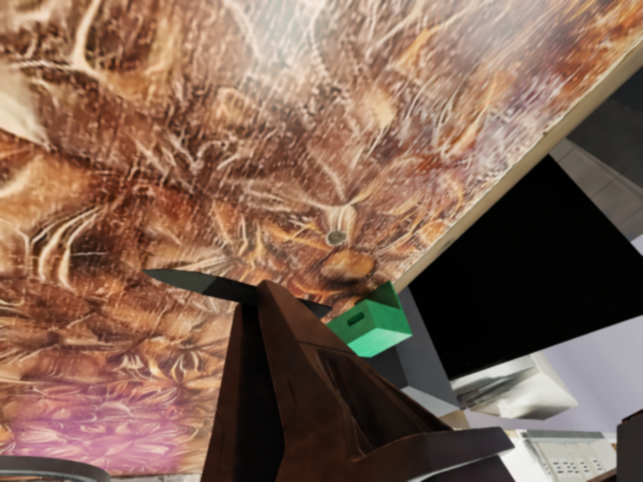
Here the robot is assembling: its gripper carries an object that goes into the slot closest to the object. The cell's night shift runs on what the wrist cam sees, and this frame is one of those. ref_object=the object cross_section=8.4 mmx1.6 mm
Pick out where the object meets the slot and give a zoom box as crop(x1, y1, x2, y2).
crop(270, 260, 380, 370)
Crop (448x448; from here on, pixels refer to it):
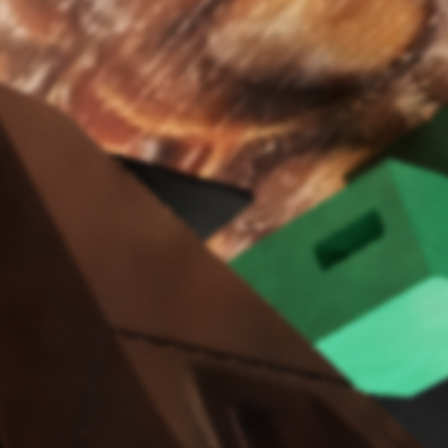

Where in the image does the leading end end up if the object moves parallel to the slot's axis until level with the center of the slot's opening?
(358, 245)

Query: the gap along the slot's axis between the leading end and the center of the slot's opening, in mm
25

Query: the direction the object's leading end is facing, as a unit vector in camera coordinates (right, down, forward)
[0.61, 0.31, 0.73]

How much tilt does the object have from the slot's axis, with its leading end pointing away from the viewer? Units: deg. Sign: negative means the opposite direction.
2

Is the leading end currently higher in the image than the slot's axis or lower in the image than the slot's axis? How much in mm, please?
0 mm

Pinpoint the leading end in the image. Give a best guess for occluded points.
(227, 217)

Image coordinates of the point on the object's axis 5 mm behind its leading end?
(199, 210)

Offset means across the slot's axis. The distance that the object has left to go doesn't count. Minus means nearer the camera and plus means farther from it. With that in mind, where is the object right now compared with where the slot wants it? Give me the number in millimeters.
-2 mm

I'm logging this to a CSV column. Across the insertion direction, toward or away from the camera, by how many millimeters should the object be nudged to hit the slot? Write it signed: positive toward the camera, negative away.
-2

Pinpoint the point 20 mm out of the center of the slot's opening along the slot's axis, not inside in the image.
(248, 218)

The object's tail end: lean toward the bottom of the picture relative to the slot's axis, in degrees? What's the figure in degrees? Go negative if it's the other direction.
-1

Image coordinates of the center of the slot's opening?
(348, 240)
